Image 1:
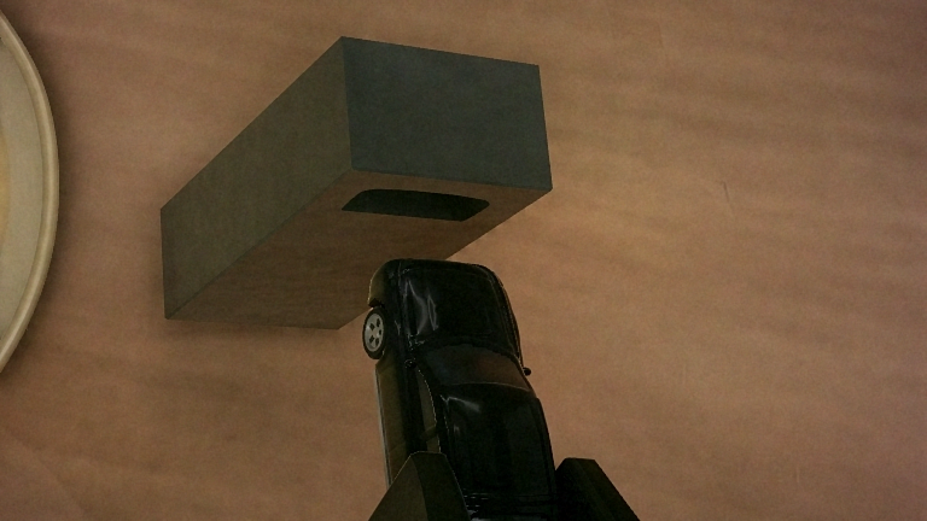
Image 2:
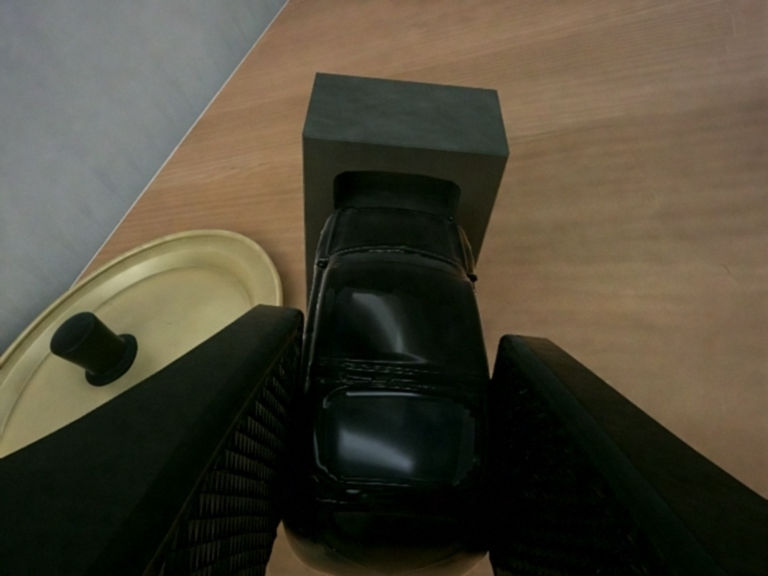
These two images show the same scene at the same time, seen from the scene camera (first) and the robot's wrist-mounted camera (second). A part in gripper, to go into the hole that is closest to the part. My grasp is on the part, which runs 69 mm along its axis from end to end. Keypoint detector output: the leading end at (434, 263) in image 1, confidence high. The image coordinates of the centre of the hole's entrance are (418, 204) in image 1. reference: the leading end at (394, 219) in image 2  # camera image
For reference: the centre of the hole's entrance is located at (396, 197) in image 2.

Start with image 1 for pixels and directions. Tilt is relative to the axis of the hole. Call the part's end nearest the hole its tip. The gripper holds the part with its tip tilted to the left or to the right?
The tip is tilted to the left.

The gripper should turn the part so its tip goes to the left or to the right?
So the tip goes to the right.

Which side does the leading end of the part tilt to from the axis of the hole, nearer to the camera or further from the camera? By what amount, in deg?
4.8 degrees further

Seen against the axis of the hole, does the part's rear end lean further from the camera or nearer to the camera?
nearer

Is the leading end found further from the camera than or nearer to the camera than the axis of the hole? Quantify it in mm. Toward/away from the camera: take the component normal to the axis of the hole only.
5 mm nearer

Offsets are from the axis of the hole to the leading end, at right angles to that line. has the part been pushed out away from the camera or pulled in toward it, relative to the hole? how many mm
pulled in toward the camera, 5 mm
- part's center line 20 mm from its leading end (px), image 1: (448, 361)
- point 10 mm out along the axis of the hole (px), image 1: (422, 253)
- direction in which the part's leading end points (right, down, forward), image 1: [-0.13, -0.91, 0.38]
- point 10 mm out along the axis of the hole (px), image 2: (395, 226)
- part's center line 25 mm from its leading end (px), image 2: (392, 306)
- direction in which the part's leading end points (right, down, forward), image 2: [0.03, -0.68, 0.74]
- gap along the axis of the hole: 14 mm
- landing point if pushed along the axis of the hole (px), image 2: (395, 178)
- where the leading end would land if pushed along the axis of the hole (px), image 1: (428, 195)

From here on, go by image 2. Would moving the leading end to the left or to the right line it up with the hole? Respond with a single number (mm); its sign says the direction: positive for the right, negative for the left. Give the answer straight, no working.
0
